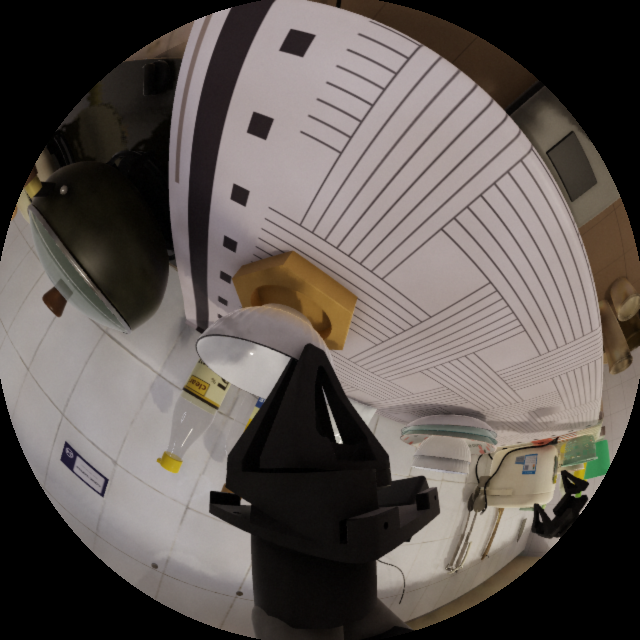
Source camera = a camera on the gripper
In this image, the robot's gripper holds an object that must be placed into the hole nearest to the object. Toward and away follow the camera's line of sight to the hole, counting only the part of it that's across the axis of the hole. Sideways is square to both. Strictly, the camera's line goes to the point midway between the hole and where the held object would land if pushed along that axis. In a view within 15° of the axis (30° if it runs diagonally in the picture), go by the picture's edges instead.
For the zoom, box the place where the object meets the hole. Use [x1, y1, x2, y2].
[210, 220, 380, 390]
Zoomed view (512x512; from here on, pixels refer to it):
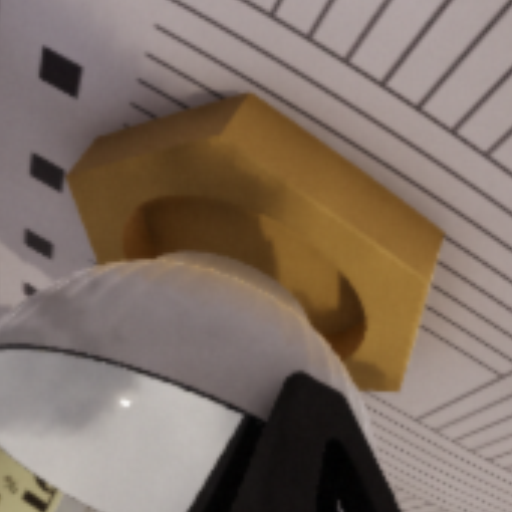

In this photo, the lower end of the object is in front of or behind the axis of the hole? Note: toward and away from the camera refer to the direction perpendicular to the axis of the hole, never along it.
In front

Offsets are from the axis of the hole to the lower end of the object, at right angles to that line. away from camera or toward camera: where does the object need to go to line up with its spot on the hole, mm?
away from camera, 5.2 mm

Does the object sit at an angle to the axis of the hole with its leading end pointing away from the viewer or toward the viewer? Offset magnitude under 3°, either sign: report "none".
Away

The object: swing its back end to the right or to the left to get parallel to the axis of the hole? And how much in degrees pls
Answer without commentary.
Left, 4°

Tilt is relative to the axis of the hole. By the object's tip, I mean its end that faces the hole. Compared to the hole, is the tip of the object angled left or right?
Left.
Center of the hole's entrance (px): (238, 291)
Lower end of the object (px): (222, 314)
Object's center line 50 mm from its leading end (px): (163, 463)
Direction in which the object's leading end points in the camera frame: [0.22, -0.76, 0.60]
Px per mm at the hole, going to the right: 3.2
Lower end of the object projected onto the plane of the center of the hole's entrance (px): (239, 282)
